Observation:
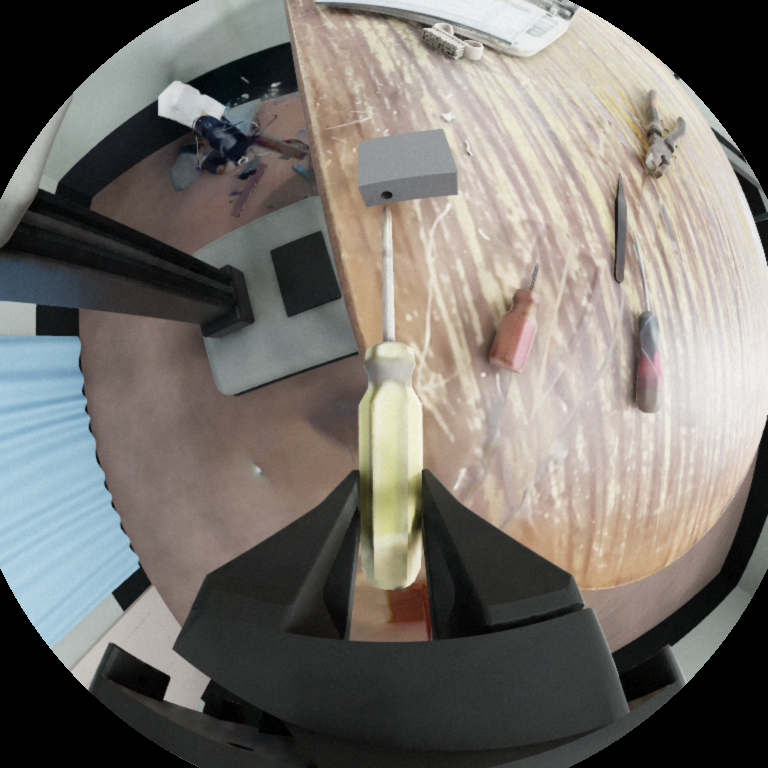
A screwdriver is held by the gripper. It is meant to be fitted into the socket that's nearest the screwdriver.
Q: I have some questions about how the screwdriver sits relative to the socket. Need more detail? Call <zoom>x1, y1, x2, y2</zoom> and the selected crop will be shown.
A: <zoom>340, 170, 440, 270</zoom>
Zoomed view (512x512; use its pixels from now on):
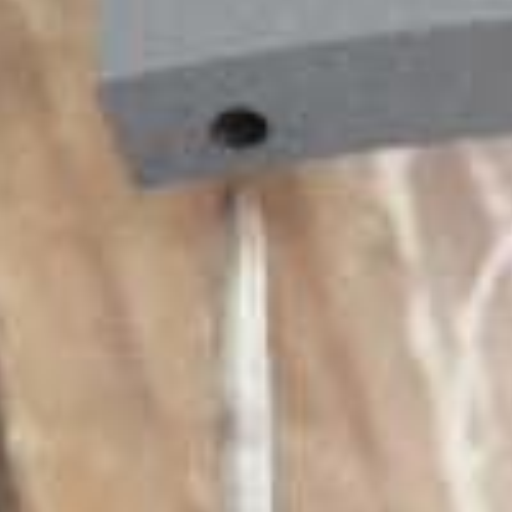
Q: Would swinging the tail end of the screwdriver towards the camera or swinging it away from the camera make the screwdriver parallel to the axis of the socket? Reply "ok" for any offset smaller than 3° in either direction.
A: Towards
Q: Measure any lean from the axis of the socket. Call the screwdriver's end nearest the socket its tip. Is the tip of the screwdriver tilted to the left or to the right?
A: The tip is tilted to the right.
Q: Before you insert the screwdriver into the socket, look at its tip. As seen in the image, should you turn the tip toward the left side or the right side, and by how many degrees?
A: The left side, 2 degrees
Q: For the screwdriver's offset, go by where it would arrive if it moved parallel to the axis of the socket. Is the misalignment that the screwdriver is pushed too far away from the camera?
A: Yes
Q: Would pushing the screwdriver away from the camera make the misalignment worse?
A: Yes
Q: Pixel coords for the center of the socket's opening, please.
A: (239, 129)
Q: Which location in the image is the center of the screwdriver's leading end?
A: (235, 187)
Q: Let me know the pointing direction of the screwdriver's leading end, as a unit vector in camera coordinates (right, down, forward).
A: [-0.01, -0.99, 0.12]
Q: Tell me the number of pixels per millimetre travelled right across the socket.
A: 10.6
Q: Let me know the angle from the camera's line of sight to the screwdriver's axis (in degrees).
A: 48°
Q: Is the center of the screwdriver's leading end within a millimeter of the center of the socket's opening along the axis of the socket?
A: No
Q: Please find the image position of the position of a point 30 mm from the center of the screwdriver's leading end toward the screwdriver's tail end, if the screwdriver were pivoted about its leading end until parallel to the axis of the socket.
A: (249, 434)
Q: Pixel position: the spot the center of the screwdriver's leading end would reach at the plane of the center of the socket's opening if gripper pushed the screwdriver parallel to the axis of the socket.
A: (232, 142)
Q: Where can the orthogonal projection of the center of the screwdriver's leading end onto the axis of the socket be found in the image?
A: (241, 175)
